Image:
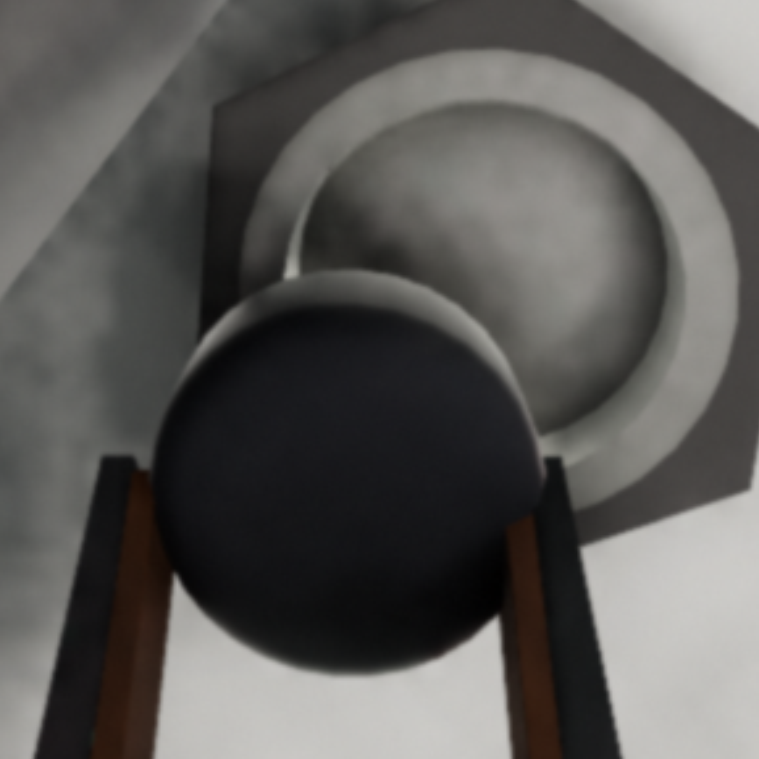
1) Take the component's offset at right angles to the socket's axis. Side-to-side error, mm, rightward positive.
-13.3 mm
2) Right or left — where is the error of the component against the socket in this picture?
Left
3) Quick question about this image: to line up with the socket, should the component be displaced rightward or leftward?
It should be displaced rightward.
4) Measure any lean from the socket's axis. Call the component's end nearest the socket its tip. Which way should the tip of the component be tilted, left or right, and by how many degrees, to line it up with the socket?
Right, 5 degrees
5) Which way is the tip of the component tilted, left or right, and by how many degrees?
Left, 5 degrees
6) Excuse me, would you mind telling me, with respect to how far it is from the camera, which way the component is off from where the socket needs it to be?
Too far from the camera
